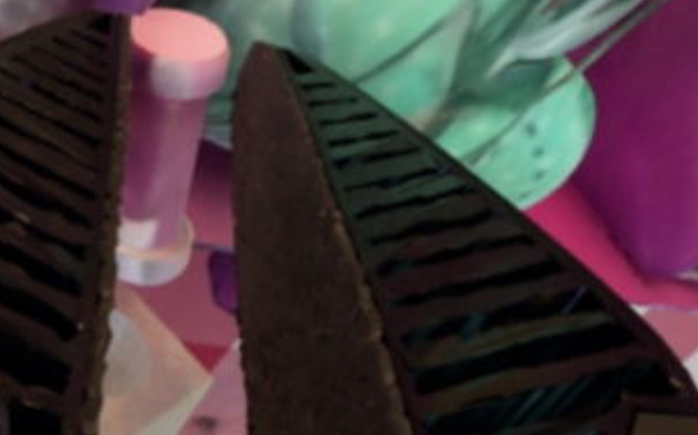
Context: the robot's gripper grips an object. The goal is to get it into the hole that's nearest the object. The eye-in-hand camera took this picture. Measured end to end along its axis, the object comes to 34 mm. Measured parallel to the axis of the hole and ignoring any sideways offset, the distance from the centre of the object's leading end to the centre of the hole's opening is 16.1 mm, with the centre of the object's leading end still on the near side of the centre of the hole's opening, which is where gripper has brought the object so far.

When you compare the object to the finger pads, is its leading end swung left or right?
Right
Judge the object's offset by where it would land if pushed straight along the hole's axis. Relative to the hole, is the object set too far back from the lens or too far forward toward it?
Too far back from the lens, 3 mm.
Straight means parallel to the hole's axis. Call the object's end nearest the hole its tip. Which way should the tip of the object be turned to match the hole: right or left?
Left
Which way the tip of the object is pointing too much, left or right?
It points too much to the right.
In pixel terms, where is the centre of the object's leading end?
(140, 253)
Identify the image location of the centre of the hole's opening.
(98, 347)
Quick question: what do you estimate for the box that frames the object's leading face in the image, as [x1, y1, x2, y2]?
[93, 221, 187, 289]
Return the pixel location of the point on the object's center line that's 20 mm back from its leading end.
(168, 131)
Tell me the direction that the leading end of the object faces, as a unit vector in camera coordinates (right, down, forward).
[-0.18, 0.85, 0.50]
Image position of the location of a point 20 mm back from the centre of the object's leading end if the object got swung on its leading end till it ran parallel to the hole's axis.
(201, 143)
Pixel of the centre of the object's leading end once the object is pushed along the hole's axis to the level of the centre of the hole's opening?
(98, 330)
